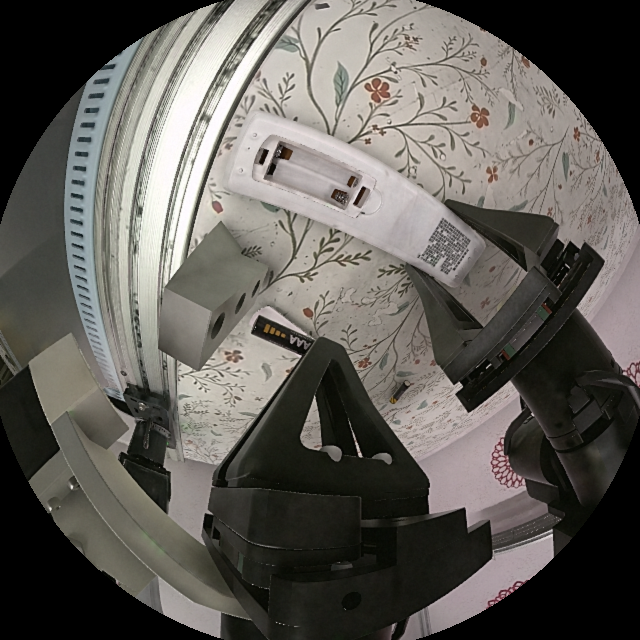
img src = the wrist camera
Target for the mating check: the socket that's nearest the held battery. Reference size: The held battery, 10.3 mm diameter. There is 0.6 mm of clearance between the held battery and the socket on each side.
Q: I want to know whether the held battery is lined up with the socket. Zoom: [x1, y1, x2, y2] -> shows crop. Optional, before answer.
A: [210, 260, 360, 410]
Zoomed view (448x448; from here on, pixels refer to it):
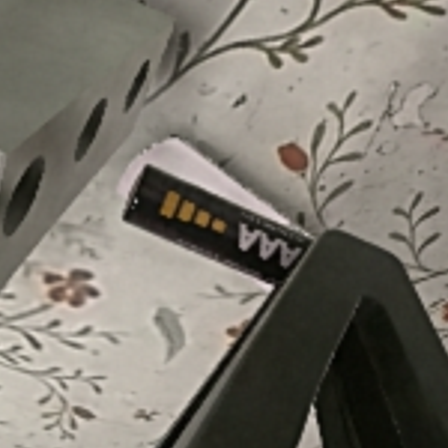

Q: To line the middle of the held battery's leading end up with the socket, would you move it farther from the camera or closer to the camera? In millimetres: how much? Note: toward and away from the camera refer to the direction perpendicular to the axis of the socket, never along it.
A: Can't tell exactly from this view: probably between 6.0 mm closer and 5.0 mm farther. A closer look or another angle would help.

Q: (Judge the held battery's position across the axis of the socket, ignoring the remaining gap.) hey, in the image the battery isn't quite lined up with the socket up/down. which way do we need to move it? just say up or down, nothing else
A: up

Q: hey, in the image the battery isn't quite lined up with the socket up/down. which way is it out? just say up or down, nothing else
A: down

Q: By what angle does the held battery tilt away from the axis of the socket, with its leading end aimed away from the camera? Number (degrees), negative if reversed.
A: -11
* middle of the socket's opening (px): (90, 130)
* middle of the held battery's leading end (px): (131, 190)
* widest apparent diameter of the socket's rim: 71 px
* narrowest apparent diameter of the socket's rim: 14 px
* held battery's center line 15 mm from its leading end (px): (214, 227)
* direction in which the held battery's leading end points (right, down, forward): [-0.85, -0.41, -0.32]
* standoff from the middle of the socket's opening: 10.2 mm
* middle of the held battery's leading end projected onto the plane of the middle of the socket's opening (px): (75, 164)
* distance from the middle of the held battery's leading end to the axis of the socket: 6.1 mm
